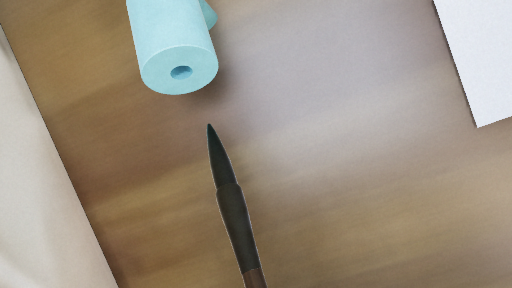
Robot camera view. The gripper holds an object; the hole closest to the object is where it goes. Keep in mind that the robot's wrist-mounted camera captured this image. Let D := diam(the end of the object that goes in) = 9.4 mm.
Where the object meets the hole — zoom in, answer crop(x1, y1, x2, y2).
crop(100, 60, 270, 230)
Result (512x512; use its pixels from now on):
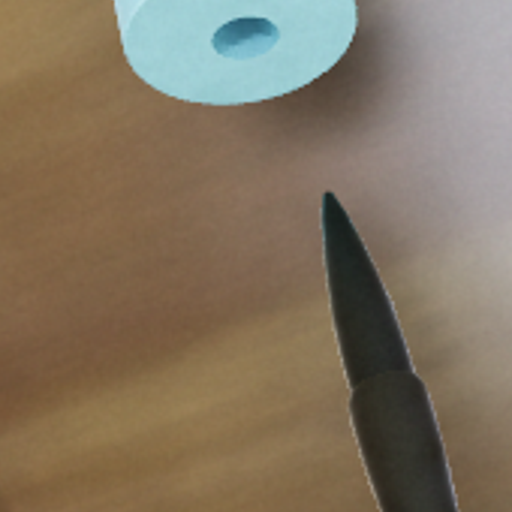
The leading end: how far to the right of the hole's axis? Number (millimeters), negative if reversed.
+6.0
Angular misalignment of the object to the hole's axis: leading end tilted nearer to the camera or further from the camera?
further
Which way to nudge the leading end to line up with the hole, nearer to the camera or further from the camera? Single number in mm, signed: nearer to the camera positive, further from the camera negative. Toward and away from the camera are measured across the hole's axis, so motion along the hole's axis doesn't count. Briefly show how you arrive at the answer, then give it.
Leading end at (327, 192), hole at (245, 38)
Gap along the axis ≈ 20.8 mm
Pushed straight in, it lands at (298, 90)
Its miss has a component of 61.7 px further from the camera
Scale that way ≈ 3.57 px/mm
Offset = 61.7 / 3.57 = 17.3 mm
Answer: +17.3
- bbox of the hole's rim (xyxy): [211, 16, 279, 59]
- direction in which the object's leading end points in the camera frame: [-0.31, -0.78, 0.54]
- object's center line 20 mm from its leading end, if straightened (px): (358, 301)
